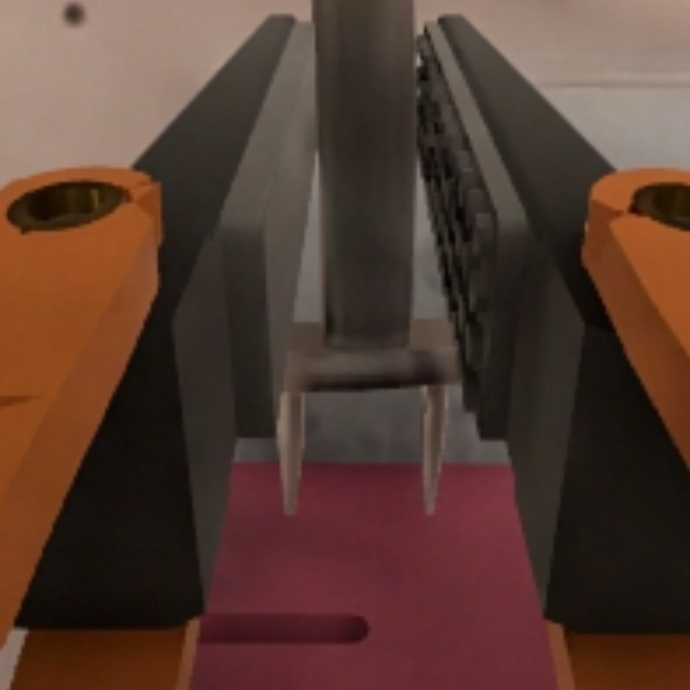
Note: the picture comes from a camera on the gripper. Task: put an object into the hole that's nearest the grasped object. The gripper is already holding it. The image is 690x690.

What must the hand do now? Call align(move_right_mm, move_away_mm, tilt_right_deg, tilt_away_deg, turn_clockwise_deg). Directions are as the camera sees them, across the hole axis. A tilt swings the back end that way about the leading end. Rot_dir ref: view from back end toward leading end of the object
align(-14.6, -16.0, 1, 15, 0)

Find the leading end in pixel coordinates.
[359, 512]

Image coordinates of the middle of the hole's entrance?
[268, 628]

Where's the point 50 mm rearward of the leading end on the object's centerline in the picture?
[358, 240]

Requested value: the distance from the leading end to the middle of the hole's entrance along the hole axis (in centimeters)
1.0 cm

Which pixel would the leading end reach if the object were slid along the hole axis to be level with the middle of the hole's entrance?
[359, 569]

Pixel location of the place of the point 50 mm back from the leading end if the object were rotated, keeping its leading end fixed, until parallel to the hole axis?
[360, 225]
